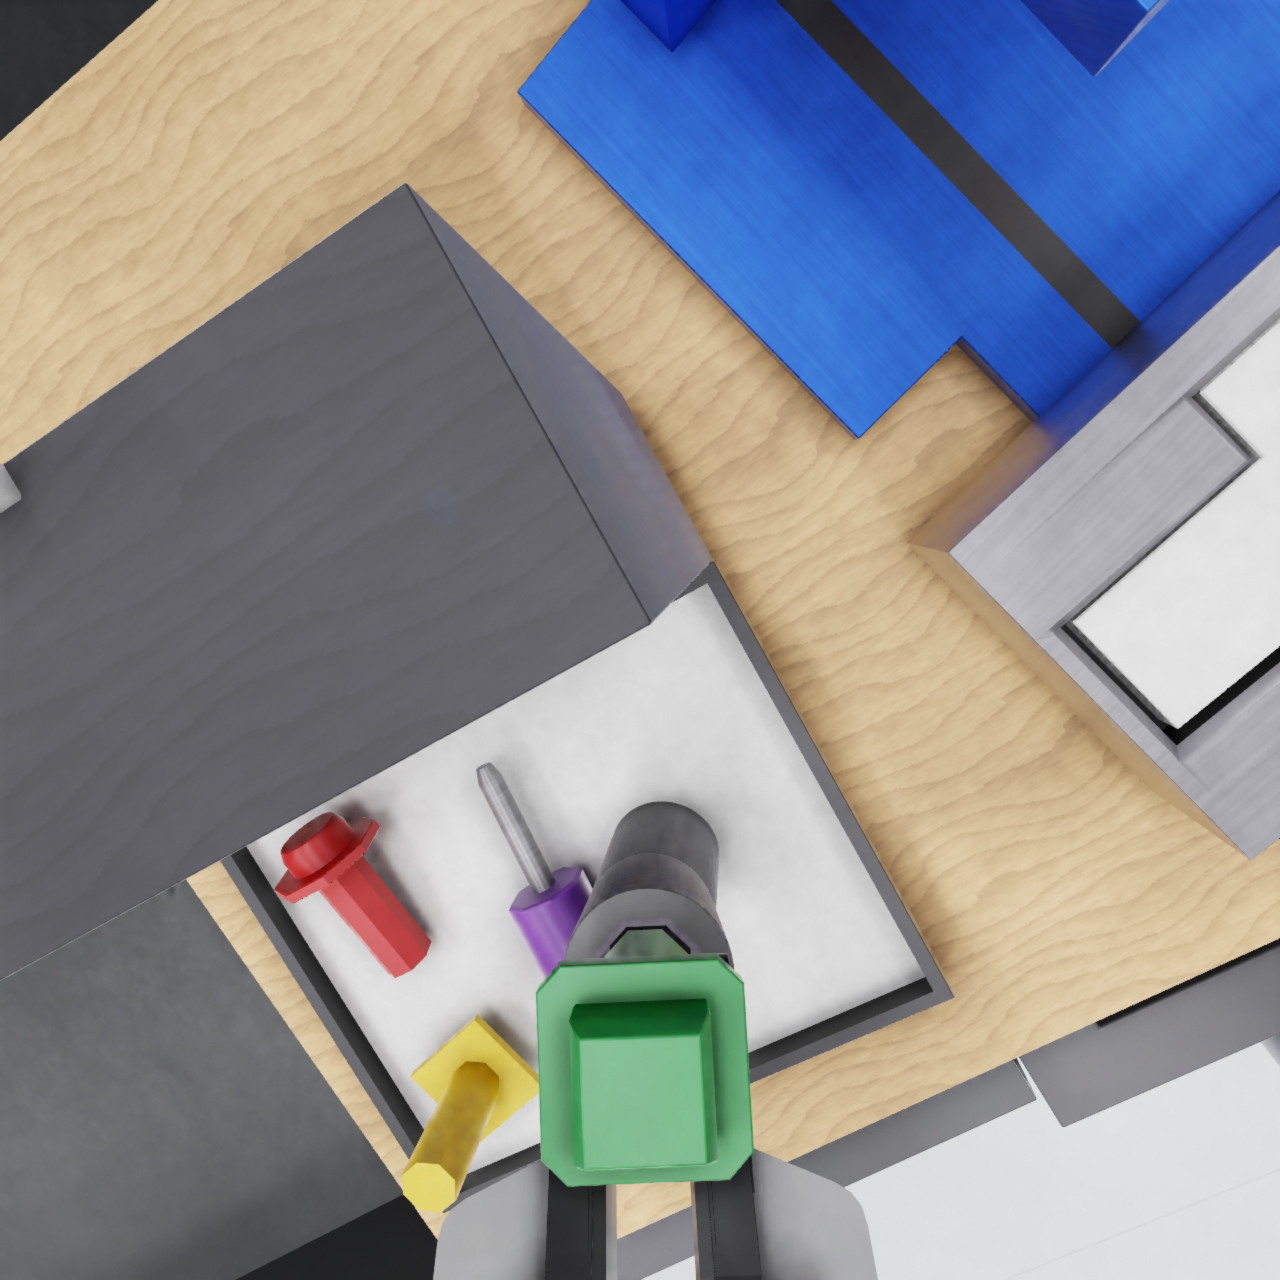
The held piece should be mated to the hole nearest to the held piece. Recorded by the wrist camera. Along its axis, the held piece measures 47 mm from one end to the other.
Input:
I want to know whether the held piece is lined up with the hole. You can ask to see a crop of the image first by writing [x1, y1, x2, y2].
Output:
[480, 830, 790, 1140]
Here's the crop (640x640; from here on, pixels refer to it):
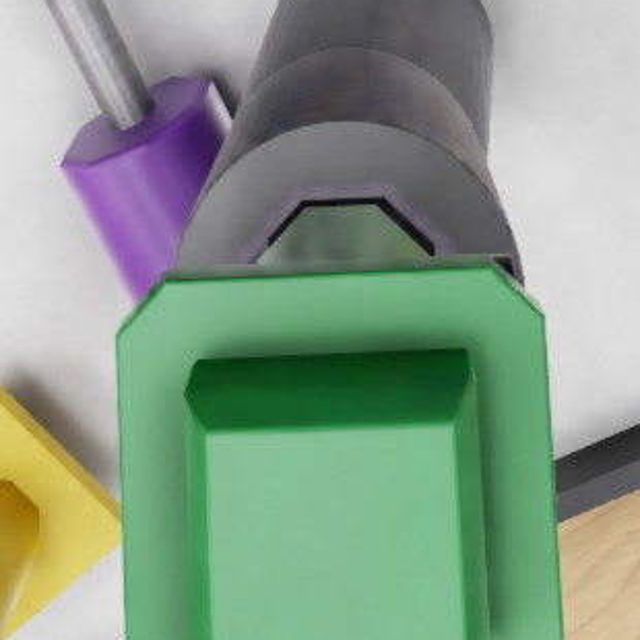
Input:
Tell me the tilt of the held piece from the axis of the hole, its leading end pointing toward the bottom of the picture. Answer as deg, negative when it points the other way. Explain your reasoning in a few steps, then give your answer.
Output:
Leading end at (344, 293)
30 mm back along its center line: (339, 438)
If it were straight, that would be at (338, 427)
The difference has a component of 10.3 px toward the bottom of the picture
At about 17.98 px/mm, that's 10.3 / 17.98 = 0.6 mm
Its tail end leans asin(0.6 / 30) = 1° that way, so its leading end points toward the top of the picture
Answer: -1
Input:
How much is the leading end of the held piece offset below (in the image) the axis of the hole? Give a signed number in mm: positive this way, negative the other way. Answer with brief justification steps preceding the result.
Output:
Leading end at (344, 293), hole at (347, 301)
Gap along the axis ≈ 10.4 mm
Pushed straight in, it lands at (345, 260)
Its miss has a component of 41.4 px toward the top of the picture
Scale that way ≈ 12.76 px/mm
Offset = 41.4 / 12.76 = 3.2 mm
Answer: -3.2
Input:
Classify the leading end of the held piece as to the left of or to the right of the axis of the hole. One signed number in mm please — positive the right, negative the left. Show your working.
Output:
Leading end at (344, 293), hole at (347, 301)
Gap along the axis ≈ 10.4 mm
Pushed straight in, it lands at (345, 260)
Its miss has a component of 1.5 px to the left
Scale that way ≈ 12.25 px/mm
Offset = 1.5 / 12.25 = 0.1 mm
Answer: -0.1
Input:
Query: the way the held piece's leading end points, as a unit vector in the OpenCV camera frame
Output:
[0.02, 0.11, 0.99]
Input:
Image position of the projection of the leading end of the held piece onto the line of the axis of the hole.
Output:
(346, 338)
